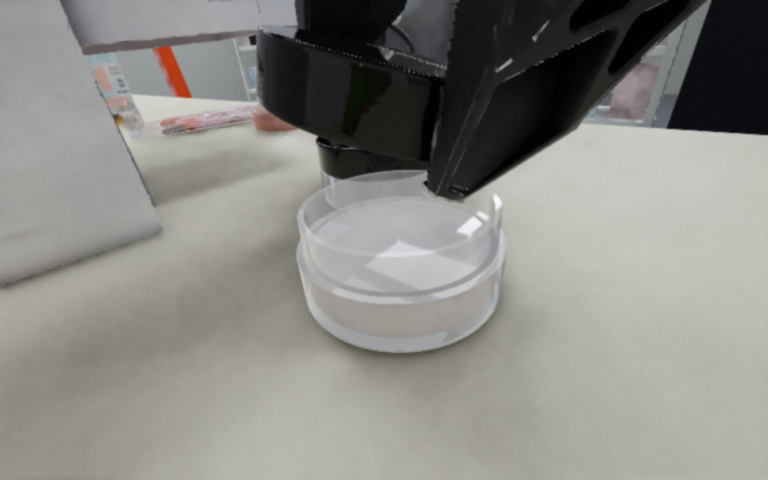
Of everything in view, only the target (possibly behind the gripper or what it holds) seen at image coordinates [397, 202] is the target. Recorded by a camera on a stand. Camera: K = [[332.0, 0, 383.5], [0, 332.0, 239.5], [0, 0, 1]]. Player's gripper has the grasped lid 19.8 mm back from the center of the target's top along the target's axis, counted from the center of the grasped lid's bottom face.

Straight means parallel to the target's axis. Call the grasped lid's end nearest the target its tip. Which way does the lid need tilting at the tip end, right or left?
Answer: Right
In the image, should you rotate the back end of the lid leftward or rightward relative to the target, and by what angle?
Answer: Leftward, 15°
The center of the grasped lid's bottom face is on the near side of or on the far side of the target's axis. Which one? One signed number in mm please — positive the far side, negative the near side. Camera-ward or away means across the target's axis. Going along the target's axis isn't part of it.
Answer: -0.2
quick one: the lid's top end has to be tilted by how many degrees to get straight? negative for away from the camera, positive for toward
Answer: -2°
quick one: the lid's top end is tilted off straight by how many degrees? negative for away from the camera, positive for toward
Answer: +2°
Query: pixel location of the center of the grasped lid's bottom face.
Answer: (388, 116)
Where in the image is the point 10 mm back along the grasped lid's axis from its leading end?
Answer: (399, 64)
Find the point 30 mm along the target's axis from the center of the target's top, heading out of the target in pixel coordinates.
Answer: (391, 61)
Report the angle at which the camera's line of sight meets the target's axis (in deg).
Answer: 66 degrees
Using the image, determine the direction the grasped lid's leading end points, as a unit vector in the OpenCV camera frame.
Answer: [-0.20, 0.83, 0.52]
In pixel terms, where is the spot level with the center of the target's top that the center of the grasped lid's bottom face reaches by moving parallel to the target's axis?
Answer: (393, 203)
